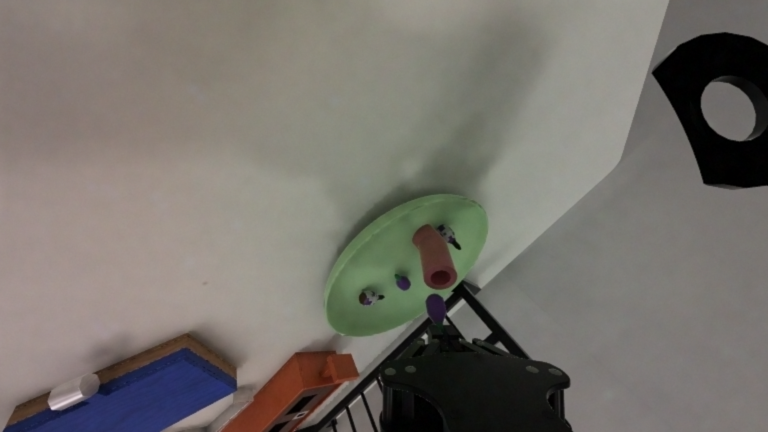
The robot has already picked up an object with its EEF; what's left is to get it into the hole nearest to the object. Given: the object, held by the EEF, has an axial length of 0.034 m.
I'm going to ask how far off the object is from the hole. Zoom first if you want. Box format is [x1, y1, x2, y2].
[380, 220, 490, 330]
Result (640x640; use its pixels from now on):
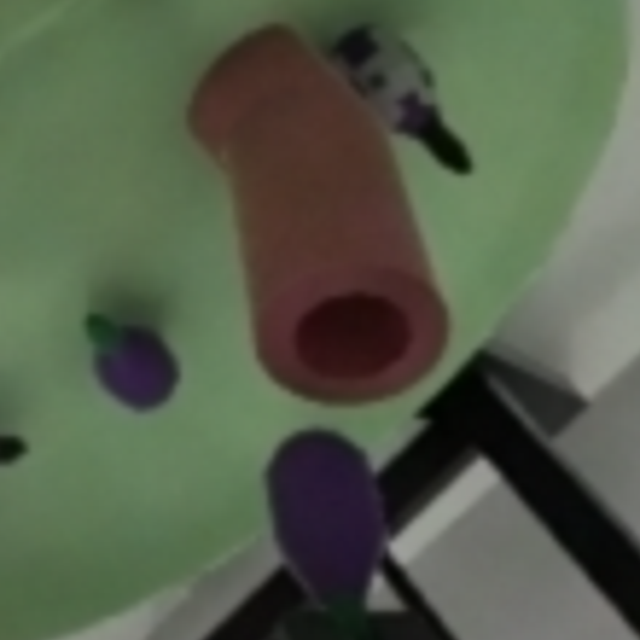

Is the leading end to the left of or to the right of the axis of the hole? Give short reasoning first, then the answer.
Leading end at (313, 449), hole at (352, 337)
Gap along the axis ≈ 11.2 mm
Pushed straight in, it lands at (301, 390)
Its miss has a component of 61.1 px to the left
Scale that way ≈ 6.8 px/mm
Offset = 61.1 / 6.8 = 9.0 mm
So: left

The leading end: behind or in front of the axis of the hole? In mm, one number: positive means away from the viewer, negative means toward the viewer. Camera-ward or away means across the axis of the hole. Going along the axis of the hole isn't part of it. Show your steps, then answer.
Leading end at (313, 449), hole at (352, 337)
Gap along the axis ≈ 11.2 mm
Pushed straight in, it lands at (301, 390)
Its miss has a component of 43.9 px away from the viewer
Scale that way ≈ 4.89 px/mm
Offset = 43.9 / 4.89 = 9.0 mm
So: 9.0

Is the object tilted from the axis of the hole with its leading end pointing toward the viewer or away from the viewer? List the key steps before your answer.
Leading end at (313, 449)
20 mm back along its center line: (339, 581)
If it were straight, that would be at (336, 570)
The difference has a component of 12.8 px away from the viewer
At about 4.99 px/mm, that's 12.8 / 4.99 = 2.6 mm
Its rear end leans asin(2.6 / 20) = 7° that way, so its leading end points toward the viewer
So: toward

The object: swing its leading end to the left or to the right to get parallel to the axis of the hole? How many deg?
0°

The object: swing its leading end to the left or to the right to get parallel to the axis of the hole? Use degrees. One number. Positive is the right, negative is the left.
0
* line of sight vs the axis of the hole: 45°
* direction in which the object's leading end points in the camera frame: [-0.01, -0.60, 0.80]
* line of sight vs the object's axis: 56°
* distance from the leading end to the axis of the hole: 12.7 mm
